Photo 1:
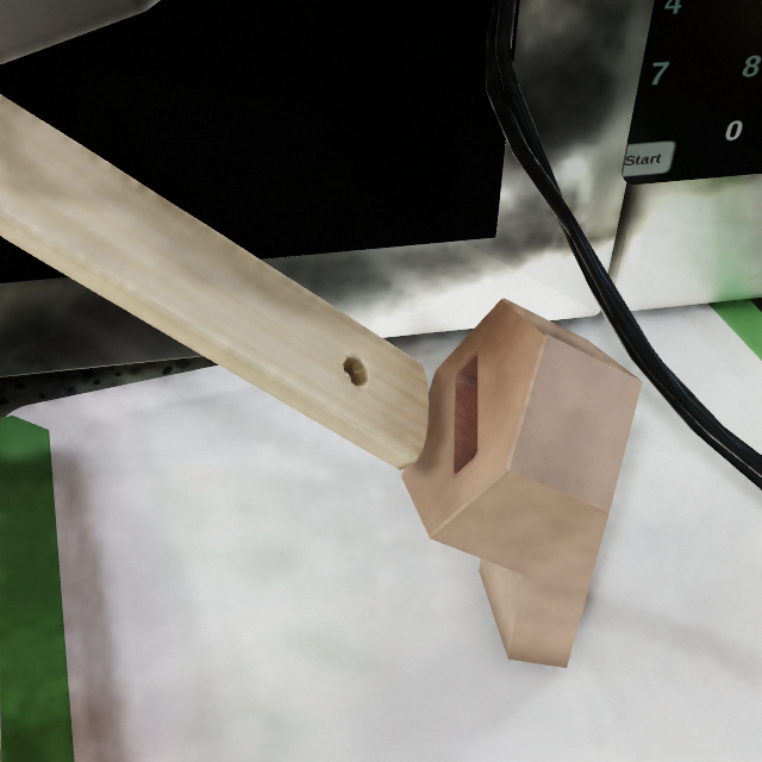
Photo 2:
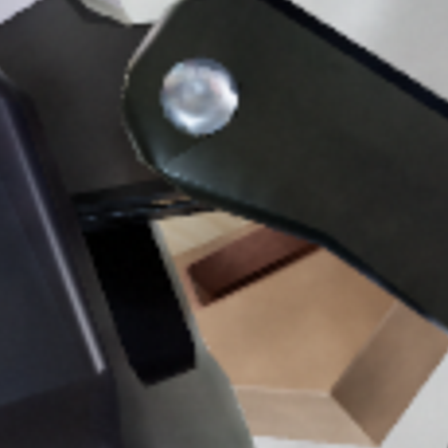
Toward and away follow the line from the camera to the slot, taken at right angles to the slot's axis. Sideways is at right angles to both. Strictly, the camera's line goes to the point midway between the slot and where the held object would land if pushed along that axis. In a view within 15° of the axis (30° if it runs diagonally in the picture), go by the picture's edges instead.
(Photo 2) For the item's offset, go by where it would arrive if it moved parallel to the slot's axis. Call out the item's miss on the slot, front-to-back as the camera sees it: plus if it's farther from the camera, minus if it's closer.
+4.8 mm
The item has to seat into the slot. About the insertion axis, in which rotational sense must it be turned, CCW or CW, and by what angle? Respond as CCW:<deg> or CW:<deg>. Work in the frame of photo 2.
CCW:5
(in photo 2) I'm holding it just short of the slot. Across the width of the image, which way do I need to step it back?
To the right.
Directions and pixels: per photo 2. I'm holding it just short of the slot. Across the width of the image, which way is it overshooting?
To the left.
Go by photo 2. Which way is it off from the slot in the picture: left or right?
Left
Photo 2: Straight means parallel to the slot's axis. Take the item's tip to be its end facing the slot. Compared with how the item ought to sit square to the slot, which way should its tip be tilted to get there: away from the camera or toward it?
Toward it
